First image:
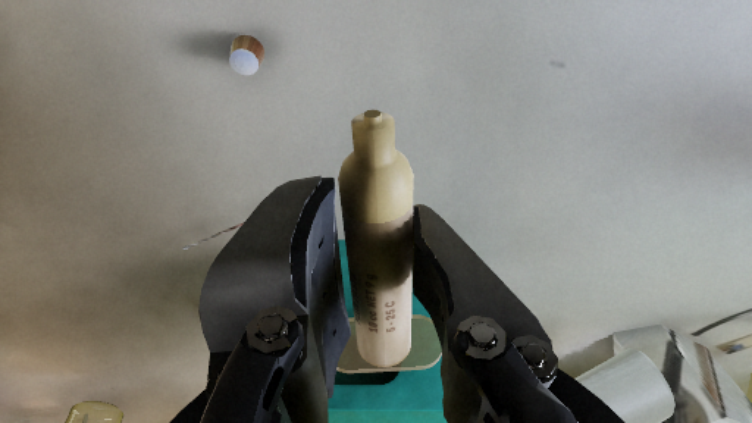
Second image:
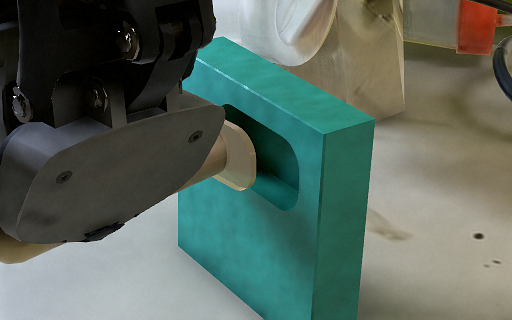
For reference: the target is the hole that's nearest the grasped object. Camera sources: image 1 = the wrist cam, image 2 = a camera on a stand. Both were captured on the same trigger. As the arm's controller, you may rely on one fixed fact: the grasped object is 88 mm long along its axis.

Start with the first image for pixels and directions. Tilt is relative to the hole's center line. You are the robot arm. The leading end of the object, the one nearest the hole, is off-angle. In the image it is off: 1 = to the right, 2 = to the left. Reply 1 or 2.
1
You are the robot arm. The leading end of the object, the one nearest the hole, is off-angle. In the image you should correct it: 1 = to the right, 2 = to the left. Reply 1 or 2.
2
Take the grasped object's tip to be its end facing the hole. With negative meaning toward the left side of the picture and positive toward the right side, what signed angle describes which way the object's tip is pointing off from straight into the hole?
+7°
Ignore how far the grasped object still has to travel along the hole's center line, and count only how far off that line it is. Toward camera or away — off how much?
1.9 mm away from the camera.
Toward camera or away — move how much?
1.9 mm toward the camera.
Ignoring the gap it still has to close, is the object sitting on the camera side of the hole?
No
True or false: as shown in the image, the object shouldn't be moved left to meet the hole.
False
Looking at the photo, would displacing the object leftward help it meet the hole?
Yes
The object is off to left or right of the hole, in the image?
Right
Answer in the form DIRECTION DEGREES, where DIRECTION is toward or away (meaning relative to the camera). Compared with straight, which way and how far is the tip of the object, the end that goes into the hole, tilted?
toward 2
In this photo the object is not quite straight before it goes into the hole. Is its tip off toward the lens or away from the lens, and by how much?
Toward the lens, 2°
